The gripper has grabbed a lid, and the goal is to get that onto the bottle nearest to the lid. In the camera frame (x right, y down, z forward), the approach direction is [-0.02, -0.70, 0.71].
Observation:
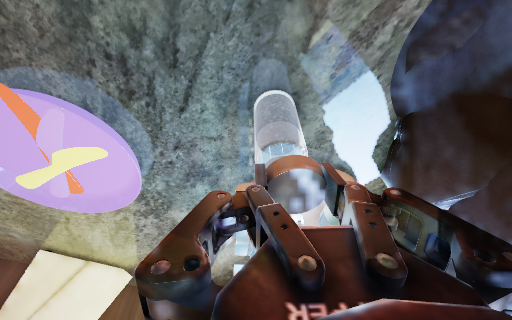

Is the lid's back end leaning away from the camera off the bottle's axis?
No
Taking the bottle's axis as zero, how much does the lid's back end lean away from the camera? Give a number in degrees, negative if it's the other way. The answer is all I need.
-7
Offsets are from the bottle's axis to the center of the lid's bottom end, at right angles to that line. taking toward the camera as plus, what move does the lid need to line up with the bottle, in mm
-2 mm
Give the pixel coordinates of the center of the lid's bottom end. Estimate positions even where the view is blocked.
(292, 178)
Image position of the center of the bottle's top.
(283, 171)
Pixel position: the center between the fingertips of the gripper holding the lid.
(289, 175)
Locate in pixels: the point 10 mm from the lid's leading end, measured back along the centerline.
(294, 188)
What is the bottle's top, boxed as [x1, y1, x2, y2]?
[258, 154, 307, 187]
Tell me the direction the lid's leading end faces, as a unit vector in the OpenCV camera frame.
[-0.02, -0.61, 0.79]
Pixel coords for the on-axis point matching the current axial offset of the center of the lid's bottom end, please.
(284, 181)
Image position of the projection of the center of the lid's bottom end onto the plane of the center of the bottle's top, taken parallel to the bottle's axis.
(290, 169)
